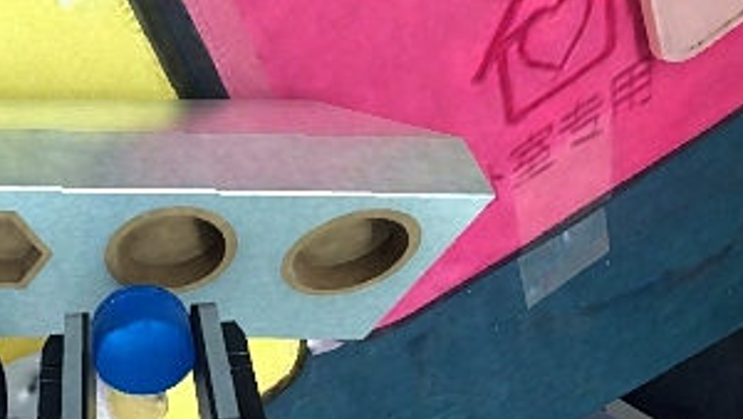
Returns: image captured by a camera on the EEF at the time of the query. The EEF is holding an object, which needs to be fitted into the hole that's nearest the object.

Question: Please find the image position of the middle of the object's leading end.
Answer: [140, 324]
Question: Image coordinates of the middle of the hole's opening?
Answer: [170, 255]
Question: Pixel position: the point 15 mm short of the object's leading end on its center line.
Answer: [143, 357]
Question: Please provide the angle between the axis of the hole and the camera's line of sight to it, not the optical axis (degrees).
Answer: 50 deg
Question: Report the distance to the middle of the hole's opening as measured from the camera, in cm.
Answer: 16.4 cm
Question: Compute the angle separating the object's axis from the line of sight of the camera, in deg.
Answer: 38 deg
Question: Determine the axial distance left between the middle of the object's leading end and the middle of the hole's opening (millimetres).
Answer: 19.8 mm
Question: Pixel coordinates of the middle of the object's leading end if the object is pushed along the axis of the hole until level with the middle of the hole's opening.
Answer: [136, 273]
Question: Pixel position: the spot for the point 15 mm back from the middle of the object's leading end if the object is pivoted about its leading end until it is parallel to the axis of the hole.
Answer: [143, 367]
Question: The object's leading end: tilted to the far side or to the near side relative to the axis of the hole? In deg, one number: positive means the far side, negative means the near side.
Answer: 19
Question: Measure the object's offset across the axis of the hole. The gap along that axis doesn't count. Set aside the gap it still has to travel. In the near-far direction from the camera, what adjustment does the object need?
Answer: Move it nearer the camera.
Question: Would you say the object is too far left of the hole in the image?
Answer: Yes
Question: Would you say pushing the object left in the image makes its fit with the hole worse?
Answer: Yes
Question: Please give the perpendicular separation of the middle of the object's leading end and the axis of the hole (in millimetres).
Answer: 13.3 mm
